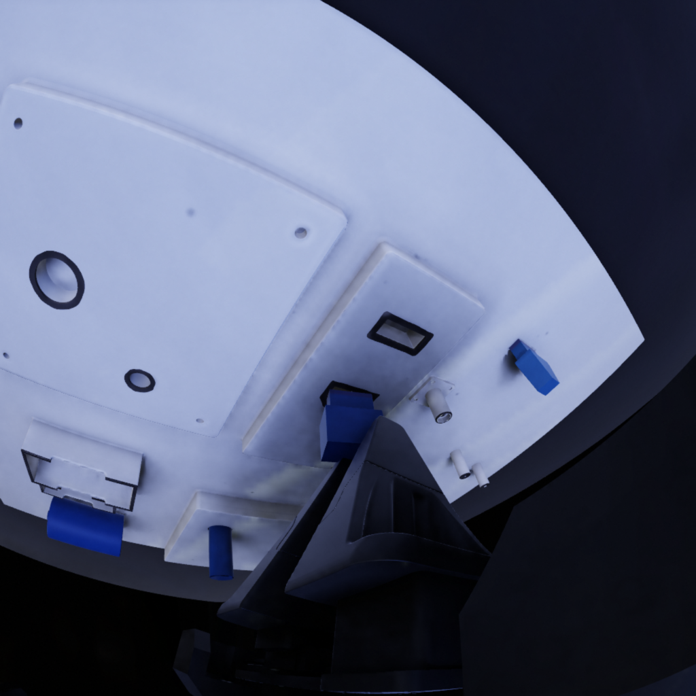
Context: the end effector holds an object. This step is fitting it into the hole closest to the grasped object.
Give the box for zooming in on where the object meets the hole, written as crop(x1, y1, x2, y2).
crop(290, 360, 440, 510)
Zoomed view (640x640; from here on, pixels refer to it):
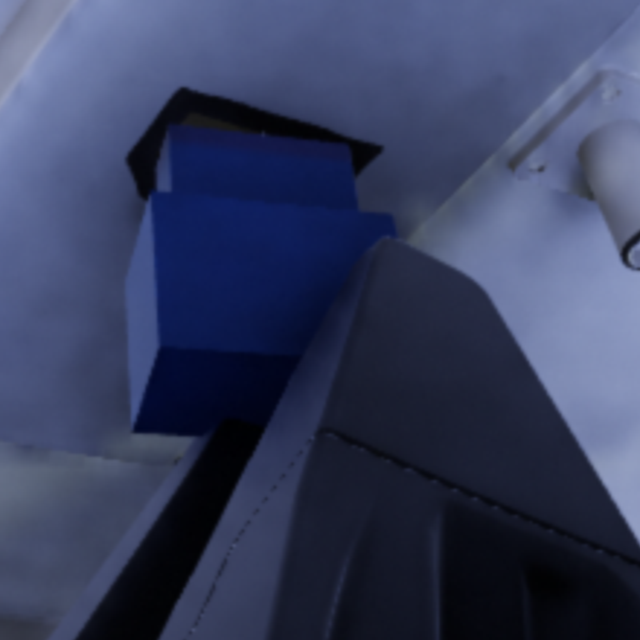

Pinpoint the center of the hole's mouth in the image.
(244, 168)

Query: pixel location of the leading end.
(249, 164)

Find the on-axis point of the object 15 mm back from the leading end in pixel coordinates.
(263, 293)

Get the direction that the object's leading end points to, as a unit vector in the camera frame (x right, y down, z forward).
[-0.08, -0.63, 0.78]

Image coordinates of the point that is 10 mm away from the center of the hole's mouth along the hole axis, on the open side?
(264, 249)

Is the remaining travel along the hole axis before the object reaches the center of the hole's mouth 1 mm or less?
No

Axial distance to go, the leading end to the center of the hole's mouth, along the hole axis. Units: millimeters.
4.6 mm

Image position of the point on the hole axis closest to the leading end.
(253, 204)

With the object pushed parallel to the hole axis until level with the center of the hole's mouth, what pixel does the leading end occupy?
(240, 127)

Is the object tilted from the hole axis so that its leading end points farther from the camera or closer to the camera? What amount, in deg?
4 degrees farther

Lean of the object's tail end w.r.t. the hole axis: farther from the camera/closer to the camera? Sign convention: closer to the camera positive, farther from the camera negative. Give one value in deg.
4

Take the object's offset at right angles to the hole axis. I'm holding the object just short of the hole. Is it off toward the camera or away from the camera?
It's off toward the camera.

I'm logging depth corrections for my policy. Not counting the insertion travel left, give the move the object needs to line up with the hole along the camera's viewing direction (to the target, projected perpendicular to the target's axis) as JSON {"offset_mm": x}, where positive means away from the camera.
{"offset_mm": 6.1}

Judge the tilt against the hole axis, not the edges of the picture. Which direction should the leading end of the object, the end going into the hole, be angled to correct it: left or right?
left

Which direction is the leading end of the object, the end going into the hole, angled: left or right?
right
